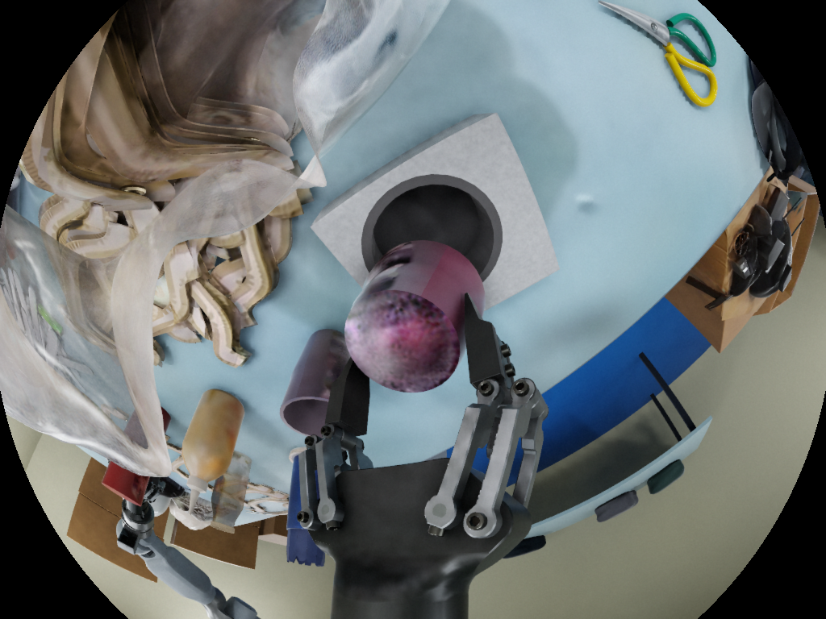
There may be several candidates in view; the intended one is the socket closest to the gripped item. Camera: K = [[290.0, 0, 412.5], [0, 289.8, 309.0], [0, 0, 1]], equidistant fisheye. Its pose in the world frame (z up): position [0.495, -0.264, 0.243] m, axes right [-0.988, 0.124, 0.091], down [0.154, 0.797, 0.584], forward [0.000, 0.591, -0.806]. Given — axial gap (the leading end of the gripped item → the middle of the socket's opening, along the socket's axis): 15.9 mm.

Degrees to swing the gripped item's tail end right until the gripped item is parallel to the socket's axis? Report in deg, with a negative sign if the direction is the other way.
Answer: 15.7
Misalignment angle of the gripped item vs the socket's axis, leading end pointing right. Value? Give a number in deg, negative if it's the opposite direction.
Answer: 15.7
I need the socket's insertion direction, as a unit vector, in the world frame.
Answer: [0.00, 0.00, -1.00]
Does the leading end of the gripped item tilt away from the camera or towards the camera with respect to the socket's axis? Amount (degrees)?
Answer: Away, 15.5 deg
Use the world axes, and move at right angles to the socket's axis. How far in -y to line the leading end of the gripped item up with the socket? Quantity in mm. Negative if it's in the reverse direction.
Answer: 31.6
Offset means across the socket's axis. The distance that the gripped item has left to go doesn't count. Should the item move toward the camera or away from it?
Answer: toward
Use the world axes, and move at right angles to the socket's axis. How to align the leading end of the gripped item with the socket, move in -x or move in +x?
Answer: -x
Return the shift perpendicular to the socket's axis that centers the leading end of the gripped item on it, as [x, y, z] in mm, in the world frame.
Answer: [-11.9, -31.6, 0.0]
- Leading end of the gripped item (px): (424, 299)
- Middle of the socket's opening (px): (434, 245)
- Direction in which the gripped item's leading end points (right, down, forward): [0.25, -0.42, 0.87]
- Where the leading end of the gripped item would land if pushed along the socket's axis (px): (422, 287)
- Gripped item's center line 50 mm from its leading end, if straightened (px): (435, 350)
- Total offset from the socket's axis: 33.8 mm
